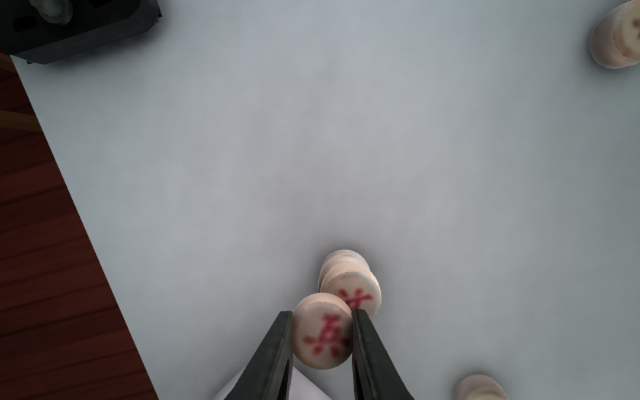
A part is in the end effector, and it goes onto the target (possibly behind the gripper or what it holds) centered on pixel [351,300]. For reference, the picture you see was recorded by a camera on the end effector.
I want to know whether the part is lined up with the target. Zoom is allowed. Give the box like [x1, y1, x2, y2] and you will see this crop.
[220, 210, 410, 400]
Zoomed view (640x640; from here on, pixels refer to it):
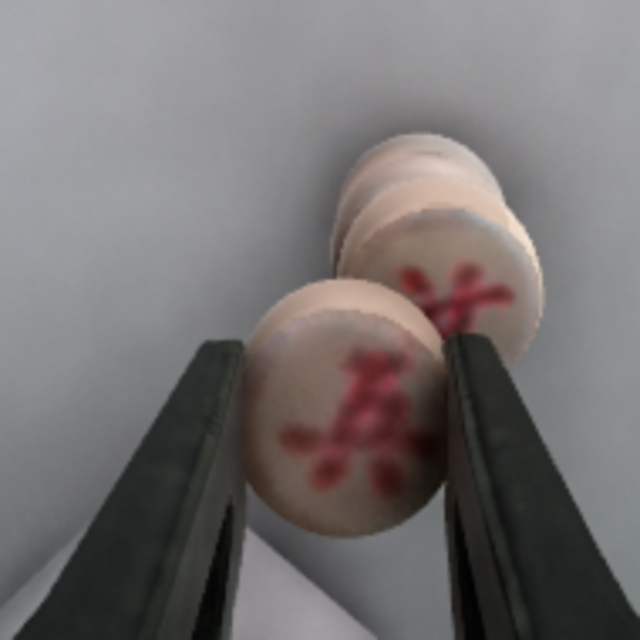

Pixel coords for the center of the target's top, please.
(442, 303)

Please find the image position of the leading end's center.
(345, 380)

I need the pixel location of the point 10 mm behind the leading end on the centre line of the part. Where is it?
(344, 426)

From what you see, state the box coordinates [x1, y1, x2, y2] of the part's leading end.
[241, 275, 450, 487]

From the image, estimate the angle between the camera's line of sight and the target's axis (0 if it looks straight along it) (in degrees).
32.2

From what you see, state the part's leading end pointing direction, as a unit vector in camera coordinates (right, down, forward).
[0.03, 0.03, 1.00]

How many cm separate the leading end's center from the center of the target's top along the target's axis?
0.35 cm

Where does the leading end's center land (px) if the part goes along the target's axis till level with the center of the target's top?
(345, 362)

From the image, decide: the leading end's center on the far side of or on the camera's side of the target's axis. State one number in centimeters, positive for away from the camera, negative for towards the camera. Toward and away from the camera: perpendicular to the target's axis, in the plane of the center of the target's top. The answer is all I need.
0.70

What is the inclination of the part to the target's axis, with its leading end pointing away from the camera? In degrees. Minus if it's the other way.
9.9

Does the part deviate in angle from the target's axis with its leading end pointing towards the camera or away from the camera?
away
